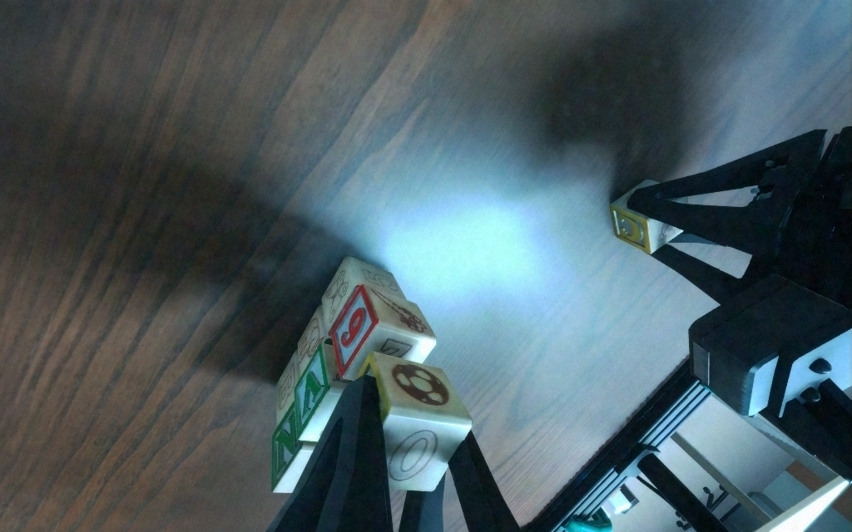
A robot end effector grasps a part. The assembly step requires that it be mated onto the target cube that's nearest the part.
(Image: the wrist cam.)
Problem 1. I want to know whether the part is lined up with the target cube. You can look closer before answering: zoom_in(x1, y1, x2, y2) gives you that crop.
zoom_in(220, 272, 480, 532)
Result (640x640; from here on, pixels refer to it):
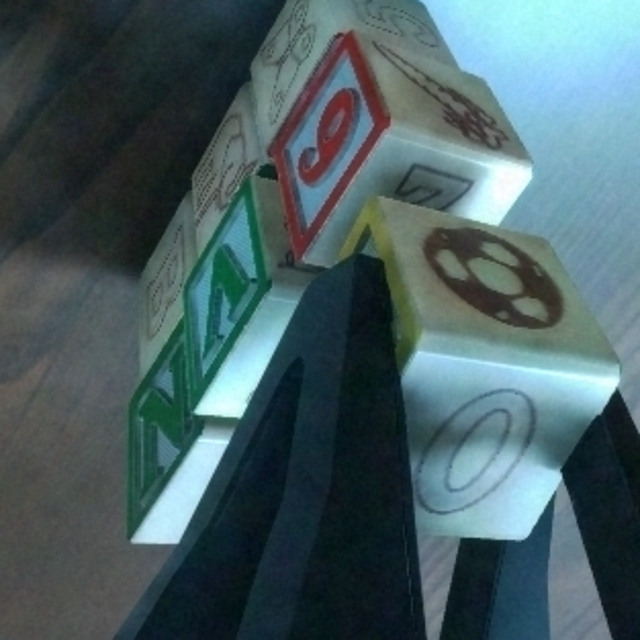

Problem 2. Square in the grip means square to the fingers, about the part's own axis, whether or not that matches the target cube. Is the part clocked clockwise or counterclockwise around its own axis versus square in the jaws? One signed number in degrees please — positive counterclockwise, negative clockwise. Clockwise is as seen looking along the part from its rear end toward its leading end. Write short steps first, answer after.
Across its leading end, its midline runs from x=328, y=274 to x=501, y=309
Square in the fingers, that would run from x=331, y=267 to x=497, y=314
So it's rolled about 4° counterclockwise
Final answer: 4

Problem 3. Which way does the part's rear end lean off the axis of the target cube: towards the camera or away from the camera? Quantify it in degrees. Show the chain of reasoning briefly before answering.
If it were straight, the part would be seen about 50° from end-on
It's seen about 42° from end-on
Its rear end leans 50 - 42 = 8° towards the camera, so its leading end points away from the camera
Final answer: Towards, 8°

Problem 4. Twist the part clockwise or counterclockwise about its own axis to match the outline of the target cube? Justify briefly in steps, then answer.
Across its leading end, its midline runs from x=328, y=274 to x=501, y=309
Matched to the target cube, that would run from x=330, y=268 to x=498, y=313
So it's rolled about 4° counterclockwise
Final answer: Clockwise

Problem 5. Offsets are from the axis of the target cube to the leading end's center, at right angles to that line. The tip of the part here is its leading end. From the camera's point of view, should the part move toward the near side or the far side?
Toward the near side.

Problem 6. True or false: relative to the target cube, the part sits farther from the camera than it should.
True
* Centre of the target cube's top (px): x=421, y=217
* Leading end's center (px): x=419, y=292
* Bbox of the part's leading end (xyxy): [287, 188, 543, 382]
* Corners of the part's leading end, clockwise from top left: x=370, y=188, x=543, y=232, x=460, y=382, x=287, y=355
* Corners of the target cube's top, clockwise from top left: x=387, y=123, x=538, y=171, x=450, y=297, x=296, y=266
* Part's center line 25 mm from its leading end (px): x=465, y=420
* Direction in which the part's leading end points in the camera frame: [-0.33, -0.35, 0.88]
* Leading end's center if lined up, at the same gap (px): x=441, y=267
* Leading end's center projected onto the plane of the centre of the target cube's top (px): x=401, y=241
